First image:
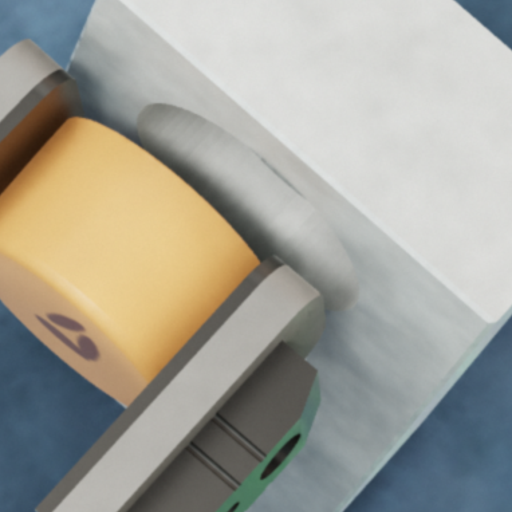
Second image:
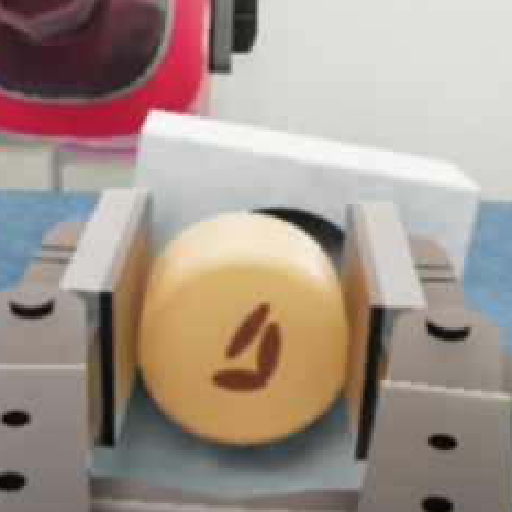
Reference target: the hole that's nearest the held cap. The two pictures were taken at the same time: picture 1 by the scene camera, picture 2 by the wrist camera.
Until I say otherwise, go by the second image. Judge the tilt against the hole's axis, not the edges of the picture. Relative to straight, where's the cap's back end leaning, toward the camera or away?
It's leaning away from the camera.

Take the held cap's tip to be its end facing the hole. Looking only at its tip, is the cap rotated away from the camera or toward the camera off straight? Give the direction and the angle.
Toward the camera, 5°

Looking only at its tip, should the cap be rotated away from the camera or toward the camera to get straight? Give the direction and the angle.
Away from the camera, 5°

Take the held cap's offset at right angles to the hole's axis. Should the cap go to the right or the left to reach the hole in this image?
The right

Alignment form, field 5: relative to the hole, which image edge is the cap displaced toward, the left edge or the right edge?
Left edge

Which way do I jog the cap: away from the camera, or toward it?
away

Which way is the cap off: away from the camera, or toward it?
toward

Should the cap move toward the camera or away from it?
away
